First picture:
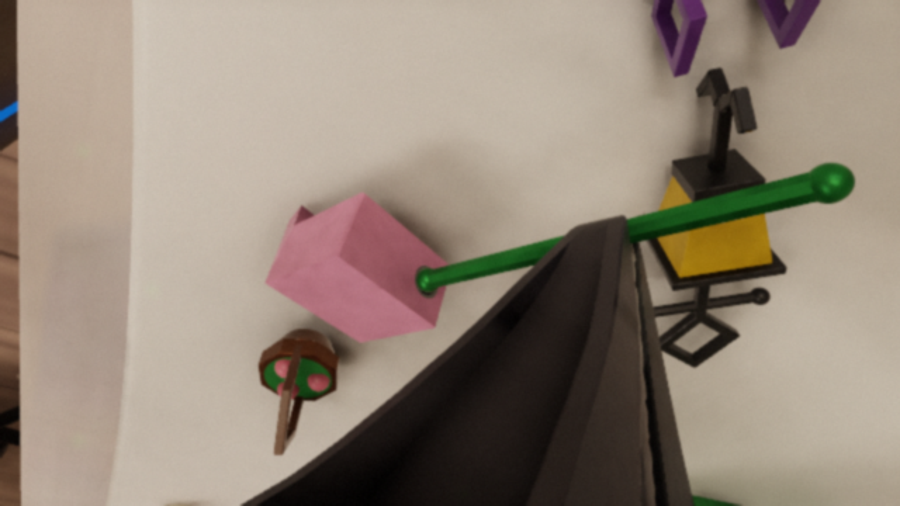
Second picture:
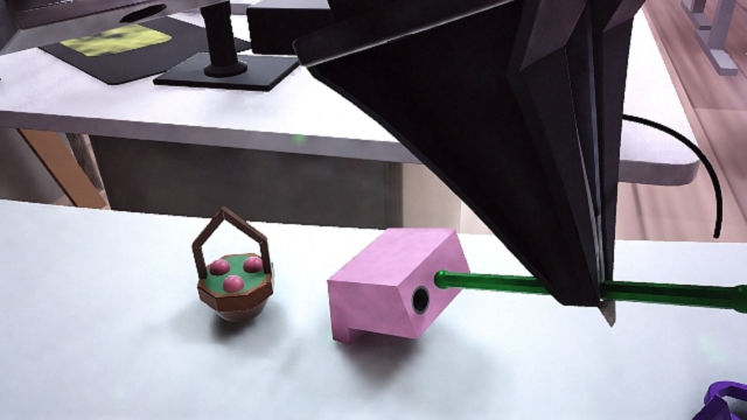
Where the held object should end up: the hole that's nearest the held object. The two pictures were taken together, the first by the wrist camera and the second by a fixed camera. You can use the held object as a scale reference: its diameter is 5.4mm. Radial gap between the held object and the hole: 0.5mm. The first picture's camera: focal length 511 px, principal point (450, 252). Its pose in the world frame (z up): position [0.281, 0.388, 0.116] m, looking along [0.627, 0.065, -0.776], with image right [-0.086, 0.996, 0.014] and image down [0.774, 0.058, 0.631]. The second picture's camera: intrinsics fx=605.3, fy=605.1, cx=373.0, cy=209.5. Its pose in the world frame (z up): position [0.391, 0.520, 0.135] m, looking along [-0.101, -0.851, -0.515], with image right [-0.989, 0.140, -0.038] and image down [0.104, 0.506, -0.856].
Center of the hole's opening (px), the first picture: (426, 281)
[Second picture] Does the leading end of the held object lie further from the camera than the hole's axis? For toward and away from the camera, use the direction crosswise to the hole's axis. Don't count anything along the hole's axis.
Yes
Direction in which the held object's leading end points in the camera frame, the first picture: [-0.75, 0.21, 0.63]
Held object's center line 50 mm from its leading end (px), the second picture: (612, 290)
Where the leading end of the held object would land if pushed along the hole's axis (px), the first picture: (408, 285)
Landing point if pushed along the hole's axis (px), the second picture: (425, 278)
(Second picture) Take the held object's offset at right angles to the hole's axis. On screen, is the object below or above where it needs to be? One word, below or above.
above
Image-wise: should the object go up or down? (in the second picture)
Down
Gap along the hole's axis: 3.6 mm
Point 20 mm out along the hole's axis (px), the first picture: (493, 263)
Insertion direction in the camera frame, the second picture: [-0.72, 0.02, 0.70]
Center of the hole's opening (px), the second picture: (420, 300)
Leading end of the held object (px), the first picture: (419, 282)
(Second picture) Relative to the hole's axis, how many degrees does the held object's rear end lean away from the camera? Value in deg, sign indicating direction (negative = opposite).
-1.5
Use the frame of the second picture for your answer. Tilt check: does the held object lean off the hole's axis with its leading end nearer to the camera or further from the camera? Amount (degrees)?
Further, 1.5 degrees
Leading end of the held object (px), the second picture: (435, 279)
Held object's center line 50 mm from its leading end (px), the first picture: (638, 229)
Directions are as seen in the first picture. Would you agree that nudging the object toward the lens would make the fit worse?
Yes
